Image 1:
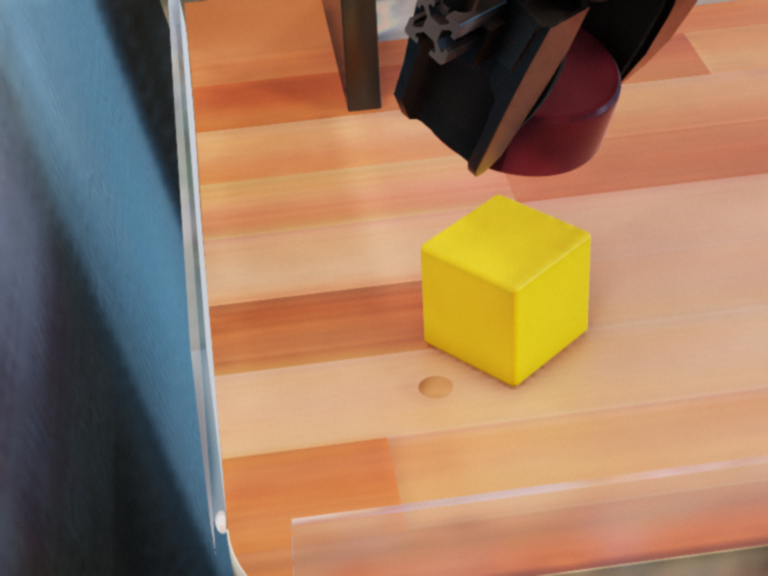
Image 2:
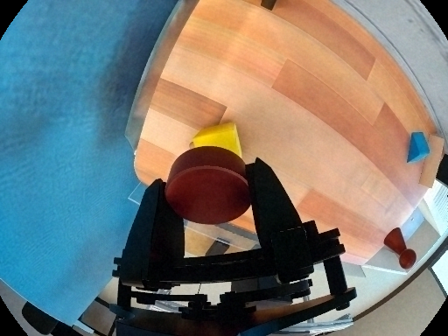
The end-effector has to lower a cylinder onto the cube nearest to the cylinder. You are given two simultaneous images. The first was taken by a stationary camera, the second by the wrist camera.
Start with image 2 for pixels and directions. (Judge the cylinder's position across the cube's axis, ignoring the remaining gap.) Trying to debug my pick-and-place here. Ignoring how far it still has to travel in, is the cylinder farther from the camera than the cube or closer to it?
Farther
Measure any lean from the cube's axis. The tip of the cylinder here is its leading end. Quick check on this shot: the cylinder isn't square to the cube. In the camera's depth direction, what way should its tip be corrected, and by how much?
Away from the camera, 12.1°
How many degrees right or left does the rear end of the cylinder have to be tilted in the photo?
10.7° left.
